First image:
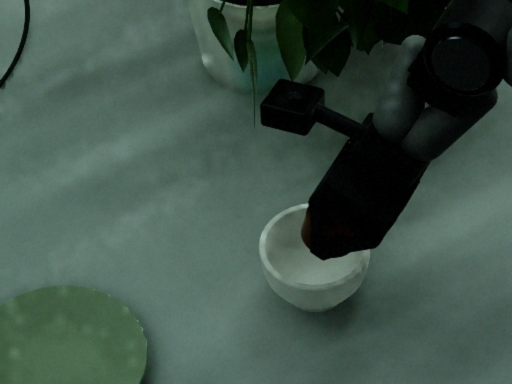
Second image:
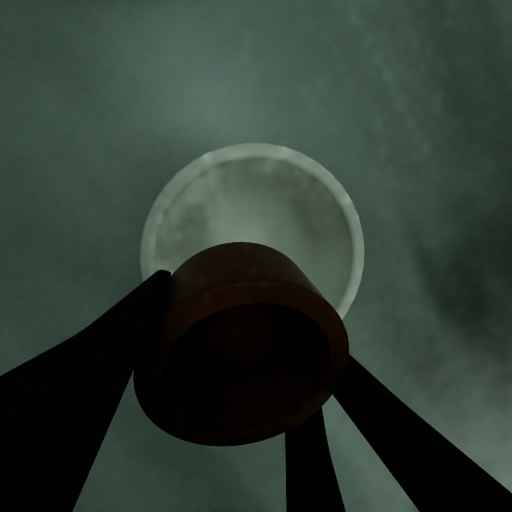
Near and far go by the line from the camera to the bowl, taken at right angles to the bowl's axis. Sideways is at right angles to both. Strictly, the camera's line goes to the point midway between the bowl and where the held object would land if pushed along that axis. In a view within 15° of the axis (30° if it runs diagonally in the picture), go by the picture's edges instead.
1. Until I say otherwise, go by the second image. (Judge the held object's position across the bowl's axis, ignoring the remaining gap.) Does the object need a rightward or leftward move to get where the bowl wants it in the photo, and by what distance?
Rightward, 14.0 mm

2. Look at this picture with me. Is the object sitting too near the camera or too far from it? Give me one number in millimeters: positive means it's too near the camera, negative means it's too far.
-6.6 mm

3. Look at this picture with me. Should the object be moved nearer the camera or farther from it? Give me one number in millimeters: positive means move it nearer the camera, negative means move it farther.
+6.6 mm

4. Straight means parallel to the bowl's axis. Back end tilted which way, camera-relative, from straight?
Away from the camera.

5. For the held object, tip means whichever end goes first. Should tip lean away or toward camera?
away
